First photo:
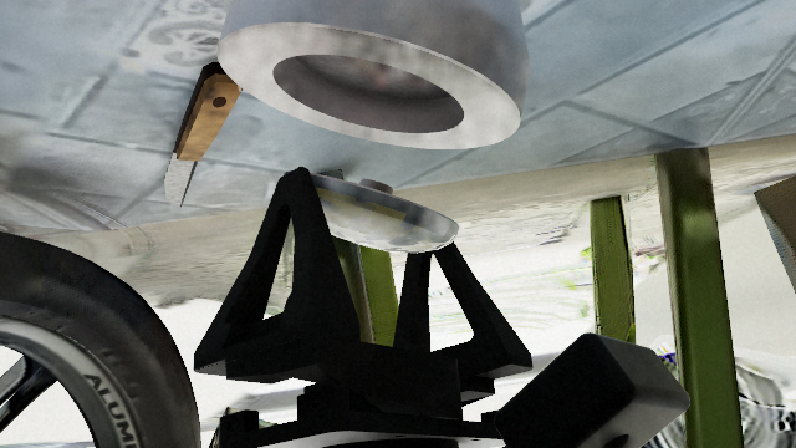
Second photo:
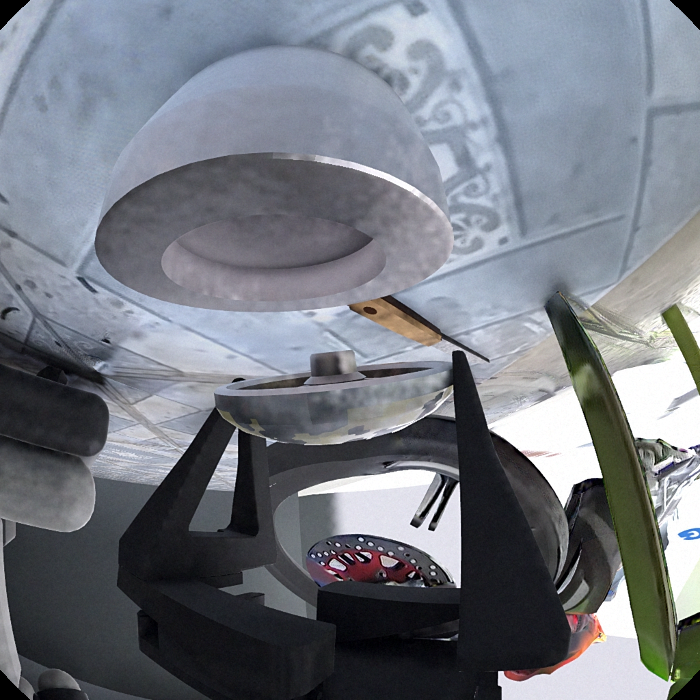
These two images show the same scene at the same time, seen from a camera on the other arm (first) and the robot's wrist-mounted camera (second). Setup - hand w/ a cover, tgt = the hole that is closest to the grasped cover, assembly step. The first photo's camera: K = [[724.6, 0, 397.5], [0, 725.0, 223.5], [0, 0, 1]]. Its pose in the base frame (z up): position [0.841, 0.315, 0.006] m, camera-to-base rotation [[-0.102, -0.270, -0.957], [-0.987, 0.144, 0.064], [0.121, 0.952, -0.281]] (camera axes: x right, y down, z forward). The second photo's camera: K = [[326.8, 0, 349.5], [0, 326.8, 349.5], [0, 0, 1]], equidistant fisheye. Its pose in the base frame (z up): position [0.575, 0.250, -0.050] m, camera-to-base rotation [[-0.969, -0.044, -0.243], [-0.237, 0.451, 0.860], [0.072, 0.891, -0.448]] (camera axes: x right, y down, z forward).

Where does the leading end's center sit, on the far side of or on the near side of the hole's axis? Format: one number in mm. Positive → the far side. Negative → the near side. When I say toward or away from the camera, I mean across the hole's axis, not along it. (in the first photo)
15.7

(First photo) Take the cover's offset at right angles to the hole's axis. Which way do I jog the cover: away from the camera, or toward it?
toward

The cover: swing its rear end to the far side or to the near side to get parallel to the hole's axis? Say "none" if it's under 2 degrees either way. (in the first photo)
Near side

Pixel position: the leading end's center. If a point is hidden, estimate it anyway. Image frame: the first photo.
(377, 183)

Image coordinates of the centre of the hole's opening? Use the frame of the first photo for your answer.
(368, 98)

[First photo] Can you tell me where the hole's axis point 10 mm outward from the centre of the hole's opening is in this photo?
(363, 121)

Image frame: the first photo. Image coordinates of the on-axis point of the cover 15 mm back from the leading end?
(367, 217)

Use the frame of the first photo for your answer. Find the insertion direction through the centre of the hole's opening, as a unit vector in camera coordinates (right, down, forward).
[0.21, -0.96, 0.17]

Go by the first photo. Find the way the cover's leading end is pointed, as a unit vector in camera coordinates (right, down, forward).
[0.29, -0.95, 0.08]

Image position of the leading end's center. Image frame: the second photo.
(331, 351)

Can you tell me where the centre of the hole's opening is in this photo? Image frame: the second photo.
(273, 271)

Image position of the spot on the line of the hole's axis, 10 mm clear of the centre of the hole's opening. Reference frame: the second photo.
(273, 298)

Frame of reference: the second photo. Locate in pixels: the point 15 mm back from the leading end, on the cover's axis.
(337, 398)

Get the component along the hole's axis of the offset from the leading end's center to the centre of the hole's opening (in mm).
30.0

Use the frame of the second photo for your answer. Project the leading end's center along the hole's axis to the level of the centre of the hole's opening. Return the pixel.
(327, 263)

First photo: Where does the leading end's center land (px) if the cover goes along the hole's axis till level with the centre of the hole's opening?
(392, 116)
